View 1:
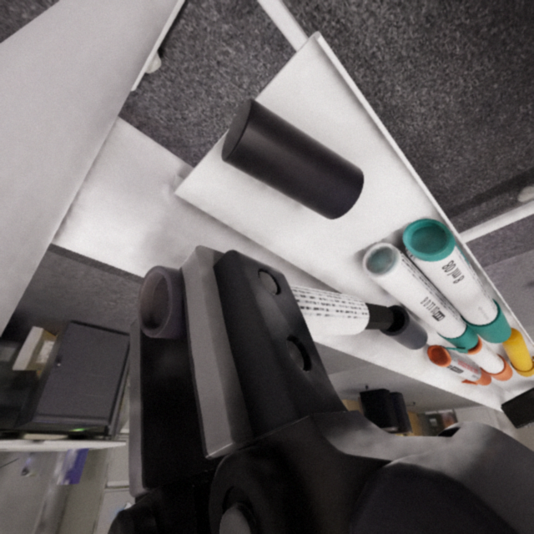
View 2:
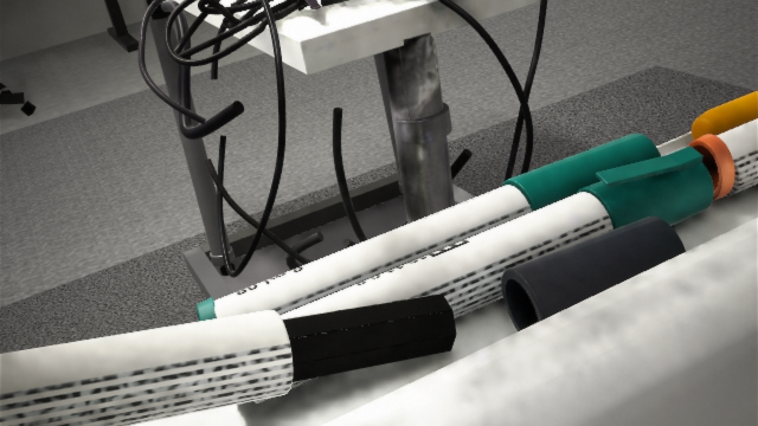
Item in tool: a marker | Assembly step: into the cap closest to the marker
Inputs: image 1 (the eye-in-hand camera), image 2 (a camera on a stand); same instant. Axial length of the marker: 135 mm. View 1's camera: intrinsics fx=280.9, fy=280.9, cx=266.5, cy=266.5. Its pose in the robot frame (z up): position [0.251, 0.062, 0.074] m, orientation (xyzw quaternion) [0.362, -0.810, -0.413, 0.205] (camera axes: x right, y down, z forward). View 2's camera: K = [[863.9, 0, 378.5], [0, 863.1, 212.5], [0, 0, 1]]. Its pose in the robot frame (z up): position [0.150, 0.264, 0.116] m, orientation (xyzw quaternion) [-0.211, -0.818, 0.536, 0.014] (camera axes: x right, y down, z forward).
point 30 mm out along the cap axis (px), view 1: [372, 304]
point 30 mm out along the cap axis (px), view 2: [408, 356]
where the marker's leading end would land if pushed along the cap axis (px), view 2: [520, 290]
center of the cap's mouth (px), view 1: [392, 320]
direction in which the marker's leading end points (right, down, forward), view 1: [0.67, 0.16, 0.72]
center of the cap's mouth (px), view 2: [523, 309]
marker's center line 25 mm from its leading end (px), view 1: [363, 315]
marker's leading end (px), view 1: [381, 317]
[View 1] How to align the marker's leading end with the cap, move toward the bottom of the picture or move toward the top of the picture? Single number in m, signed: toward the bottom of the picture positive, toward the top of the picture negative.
-0.0051
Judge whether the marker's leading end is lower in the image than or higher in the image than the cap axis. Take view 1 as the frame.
lower
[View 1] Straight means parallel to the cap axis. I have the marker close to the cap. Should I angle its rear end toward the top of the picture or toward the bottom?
Top
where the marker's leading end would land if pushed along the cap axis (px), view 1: [394, 327]
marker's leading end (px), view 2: [441, 322]
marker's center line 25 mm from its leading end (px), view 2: [339, 341]
